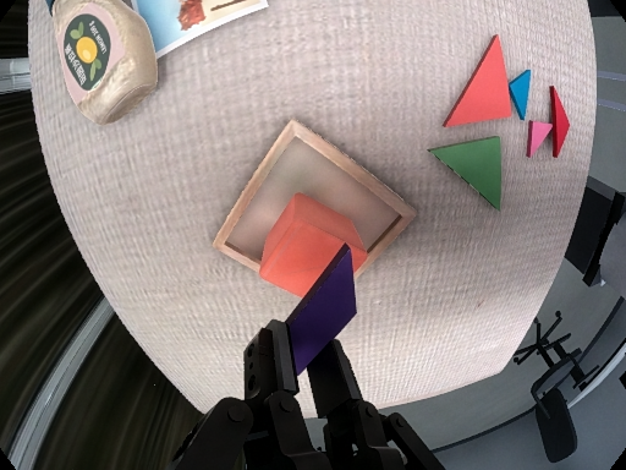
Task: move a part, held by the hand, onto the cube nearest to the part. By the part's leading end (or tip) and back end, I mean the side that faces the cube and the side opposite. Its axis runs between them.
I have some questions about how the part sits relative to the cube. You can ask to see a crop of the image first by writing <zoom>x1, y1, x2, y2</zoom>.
<zoom>120, 90, 430, 400</zoom>
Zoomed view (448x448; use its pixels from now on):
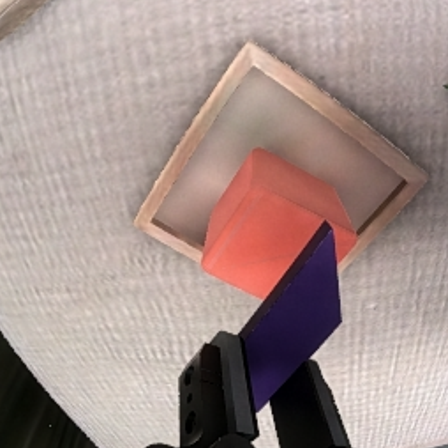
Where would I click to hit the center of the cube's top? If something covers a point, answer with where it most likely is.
(278, 257)
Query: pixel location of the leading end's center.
(284, 327)
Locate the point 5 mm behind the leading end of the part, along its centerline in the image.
(288, 337)
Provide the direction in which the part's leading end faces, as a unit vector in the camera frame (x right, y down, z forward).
[-0.23, -0.41, 0.88]
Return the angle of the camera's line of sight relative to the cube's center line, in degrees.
36
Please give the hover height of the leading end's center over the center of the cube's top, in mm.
47.3
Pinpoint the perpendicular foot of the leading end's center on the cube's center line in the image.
(283, 339)
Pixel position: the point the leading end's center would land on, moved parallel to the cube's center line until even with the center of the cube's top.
(278, 246)
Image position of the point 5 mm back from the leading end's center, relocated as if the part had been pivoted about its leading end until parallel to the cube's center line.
(284, 338)
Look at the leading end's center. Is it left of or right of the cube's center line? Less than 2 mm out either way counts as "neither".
neither
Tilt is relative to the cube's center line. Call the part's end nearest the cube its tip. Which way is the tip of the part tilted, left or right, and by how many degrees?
Left, 12 degrees
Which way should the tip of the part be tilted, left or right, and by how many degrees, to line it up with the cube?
Right, 12 degrees
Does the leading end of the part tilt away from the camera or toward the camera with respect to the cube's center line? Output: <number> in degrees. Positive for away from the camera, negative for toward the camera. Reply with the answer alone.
3
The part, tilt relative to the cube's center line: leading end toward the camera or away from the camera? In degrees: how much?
3° away
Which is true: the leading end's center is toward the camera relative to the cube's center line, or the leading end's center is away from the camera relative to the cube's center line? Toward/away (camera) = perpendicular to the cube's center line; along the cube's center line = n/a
toward
